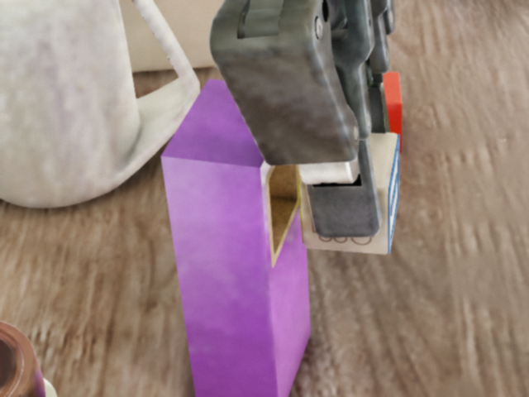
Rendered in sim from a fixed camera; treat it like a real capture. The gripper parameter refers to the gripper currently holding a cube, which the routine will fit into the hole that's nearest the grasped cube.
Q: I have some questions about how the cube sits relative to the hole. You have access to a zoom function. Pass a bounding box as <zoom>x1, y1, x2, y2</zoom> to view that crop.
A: <zoom>230, 100, 440, 310</zoom>
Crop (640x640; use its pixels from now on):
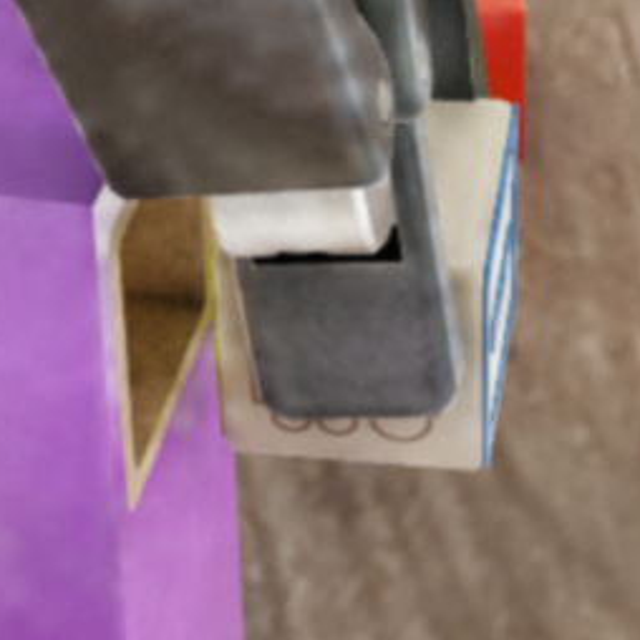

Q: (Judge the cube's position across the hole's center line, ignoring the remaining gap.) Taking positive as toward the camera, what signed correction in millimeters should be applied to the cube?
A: +18.6 mm

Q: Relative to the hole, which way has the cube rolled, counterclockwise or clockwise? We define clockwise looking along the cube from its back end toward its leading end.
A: counterclockwise

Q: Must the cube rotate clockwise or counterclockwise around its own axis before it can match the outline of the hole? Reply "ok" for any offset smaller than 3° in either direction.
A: clockwise

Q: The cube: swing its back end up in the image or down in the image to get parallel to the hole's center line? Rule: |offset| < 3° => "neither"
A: neither

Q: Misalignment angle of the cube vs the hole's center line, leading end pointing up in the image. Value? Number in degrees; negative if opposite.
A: -2

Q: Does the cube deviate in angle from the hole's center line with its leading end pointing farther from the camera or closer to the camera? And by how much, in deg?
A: closer, 3°

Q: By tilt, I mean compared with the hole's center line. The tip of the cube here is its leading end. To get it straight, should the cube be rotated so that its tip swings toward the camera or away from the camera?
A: Away from the camera
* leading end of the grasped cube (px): (235, 268)
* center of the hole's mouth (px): (165, 275)
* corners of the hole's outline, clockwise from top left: (194, 77), (207, 308), (135, 476), (117, 238)
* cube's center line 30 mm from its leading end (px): (499, 289)
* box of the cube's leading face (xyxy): [204, 83, 263, 453]
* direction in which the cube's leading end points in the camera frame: [-0.98, -0.08, 0.20]
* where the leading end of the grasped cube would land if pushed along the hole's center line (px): (205, 264)
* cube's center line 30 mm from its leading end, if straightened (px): (496, 299)
